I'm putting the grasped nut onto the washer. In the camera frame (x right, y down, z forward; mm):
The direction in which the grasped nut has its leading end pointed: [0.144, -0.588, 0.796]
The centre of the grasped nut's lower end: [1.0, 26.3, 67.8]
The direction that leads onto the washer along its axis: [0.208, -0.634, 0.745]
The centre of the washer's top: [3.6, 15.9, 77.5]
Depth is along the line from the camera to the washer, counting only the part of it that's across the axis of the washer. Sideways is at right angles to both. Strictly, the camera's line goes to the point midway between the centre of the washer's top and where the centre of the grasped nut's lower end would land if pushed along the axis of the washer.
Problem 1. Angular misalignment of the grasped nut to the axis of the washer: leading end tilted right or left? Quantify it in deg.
Left, 3 degrees

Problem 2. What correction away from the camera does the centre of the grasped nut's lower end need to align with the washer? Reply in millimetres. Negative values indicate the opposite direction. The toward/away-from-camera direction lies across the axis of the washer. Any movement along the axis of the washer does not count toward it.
-1.6

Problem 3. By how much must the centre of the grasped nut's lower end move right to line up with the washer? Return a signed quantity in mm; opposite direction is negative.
-0.5

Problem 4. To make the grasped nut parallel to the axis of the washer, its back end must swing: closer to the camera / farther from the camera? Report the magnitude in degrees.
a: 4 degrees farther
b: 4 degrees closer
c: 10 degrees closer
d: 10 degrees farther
a
